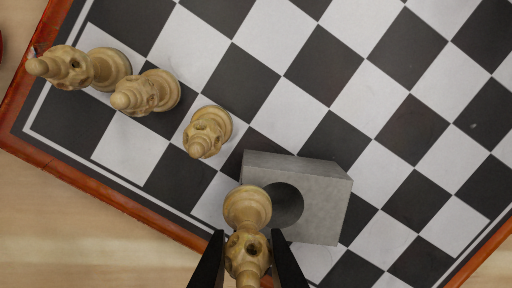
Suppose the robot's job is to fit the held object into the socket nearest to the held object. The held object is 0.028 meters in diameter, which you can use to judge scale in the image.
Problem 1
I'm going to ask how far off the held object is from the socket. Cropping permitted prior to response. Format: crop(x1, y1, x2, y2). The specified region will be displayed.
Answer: crop(110, 60, 330, 280)
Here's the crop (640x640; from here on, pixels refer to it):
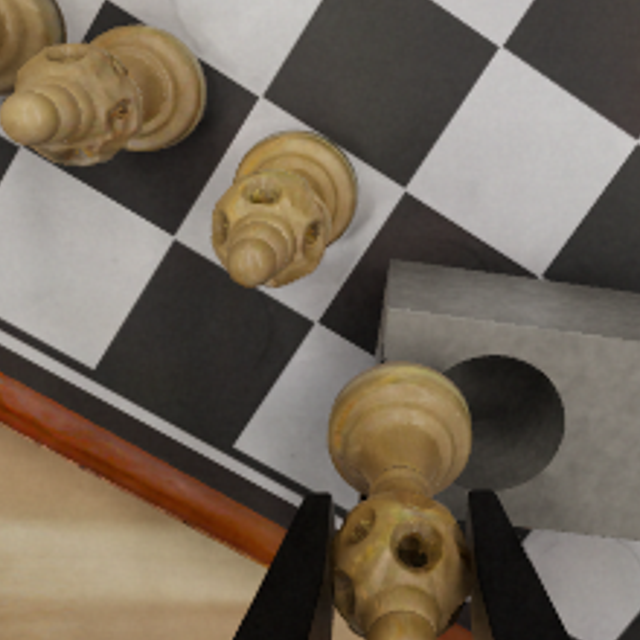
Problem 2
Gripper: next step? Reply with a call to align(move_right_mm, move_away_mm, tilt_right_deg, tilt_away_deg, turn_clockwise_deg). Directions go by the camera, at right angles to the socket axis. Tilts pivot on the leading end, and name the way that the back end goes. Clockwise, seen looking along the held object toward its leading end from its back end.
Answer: align(18.2, 5.7, 1, -5, 0)
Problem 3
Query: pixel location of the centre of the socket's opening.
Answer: [491, 424]
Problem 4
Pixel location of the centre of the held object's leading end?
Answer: [400, 419]
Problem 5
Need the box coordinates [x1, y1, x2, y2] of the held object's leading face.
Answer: [332, 358, 467, 477]
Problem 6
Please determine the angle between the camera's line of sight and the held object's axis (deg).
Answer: 31.3°
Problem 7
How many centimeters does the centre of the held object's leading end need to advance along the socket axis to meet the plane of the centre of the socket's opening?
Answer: 0.4 cm
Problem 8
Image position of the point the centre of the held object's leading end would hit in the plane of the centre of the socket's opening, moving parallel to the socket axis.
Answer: [400, 410]
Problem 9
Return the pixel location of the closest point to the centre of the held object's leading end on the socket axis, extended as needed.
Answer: [493, 433]
